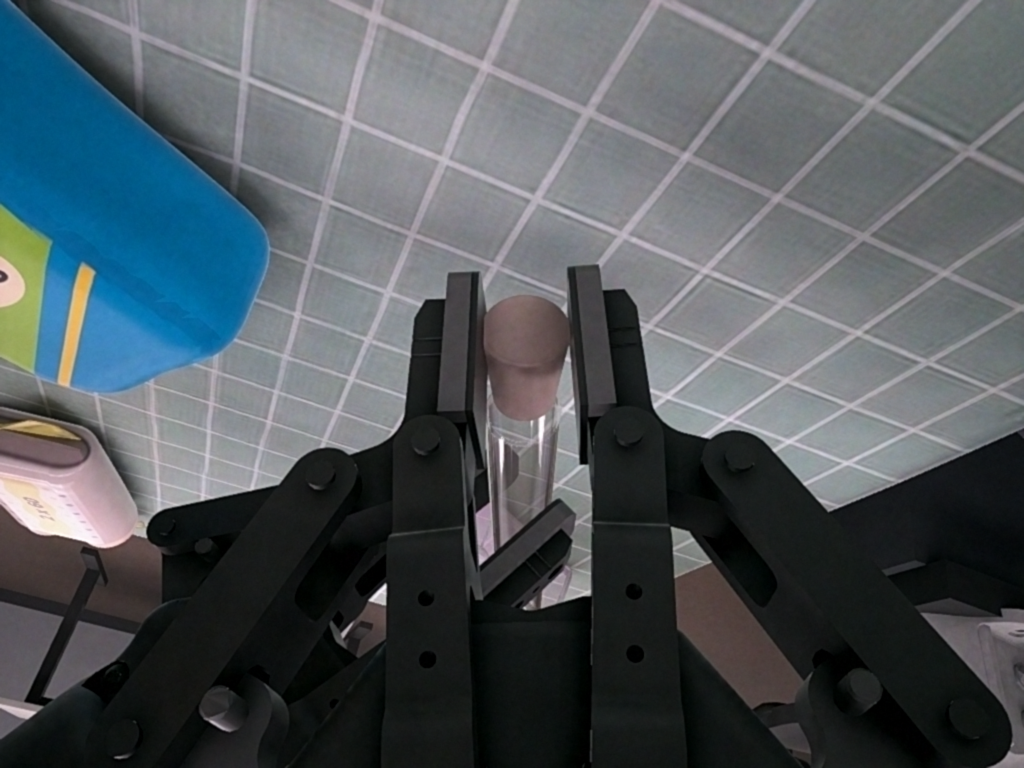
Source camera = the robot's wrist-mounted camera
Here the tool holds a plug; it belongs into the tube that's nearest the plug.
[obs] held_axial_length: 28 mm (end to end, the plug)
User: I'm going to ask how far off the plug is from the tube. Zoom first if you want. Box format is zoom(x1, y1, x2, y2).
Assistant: zoom(450, 290, 640, 480)
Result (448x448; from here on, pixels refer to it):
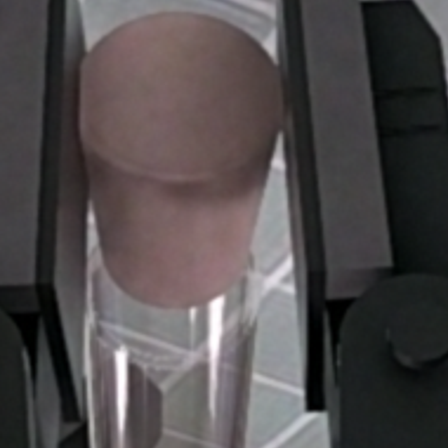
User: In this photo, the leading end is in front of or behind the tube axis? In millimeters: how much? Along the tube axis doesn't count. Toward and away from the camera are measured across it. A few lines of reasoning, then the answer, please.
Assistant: Leading end at (174, 248), tube at (171, 283)
Gap along the axis ≈ 2.5 mm
Pushed straight in, it lands at (174, 260)
Its miss has a component of 23.0 px away from the viewer
Scale that way ≈ 8.26 px/mm
Offset = 23.0 / 8.26 = 2.8 mm
Final answer: 2.8 mm behind
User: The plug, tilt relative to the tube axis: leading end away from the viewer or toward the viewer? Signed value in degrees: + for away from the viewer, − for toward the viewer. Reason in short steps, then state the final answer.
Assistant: Leading end at (174, 248)
20 mm back along its center line: (177, 138)
If it were straight, that would be at (176, 141)
The difference has a component of 2.5 px away from the viewer
At about 8.74 px/mm, that's 2.5 / 8.74 = 0.3 mm
Its rear end leans asin(0.3 / 20) = 1° that way, so its leading end points toward the viewer
Final answer: -1
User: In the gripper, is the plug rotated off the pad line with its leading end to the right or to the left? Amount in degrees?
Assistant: 4° left
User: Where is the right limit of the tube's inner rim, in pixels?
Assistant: (251, 284)
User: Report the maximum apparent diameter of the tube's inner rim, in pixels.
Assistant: 161
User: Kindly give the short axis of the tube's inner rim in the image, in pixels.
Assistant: 139
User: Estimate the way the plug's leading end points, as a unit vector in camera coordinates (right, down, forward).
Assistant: [0.00, 0.53, 0.85]
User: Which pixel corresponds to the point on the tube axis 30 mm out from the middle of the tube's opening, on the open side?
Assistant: (173, 120)
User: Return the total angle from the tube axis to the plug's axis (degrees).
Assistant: 1
